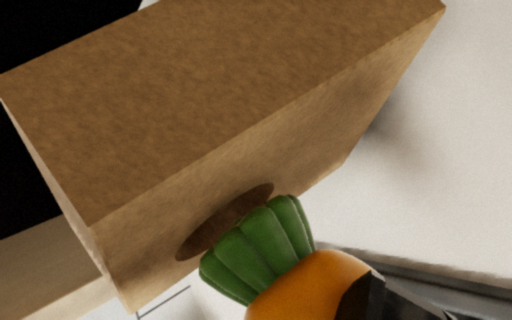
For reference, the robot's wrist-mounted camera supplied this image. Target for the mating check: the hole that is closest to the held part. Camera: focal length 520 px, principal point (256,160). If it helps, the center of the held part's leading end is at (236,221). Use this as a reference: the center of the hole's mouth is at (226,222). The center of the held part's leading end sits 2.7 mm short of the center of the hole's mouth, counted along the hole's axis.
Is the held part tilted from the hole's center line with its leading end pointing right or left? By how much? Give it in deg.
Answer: left, 1°

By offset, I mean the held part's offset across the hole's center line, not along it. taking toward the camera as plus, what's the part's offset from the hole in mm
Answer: +6.2 mm
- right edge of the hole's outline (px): (274,185)
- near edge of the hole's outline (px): (216,211)
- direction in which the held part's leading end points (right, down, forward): [-0.62, -0.74, 0.26]
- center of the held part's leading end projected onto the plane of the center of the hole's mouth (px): (229,213)
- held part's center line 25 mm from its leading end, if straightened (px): (298,301)
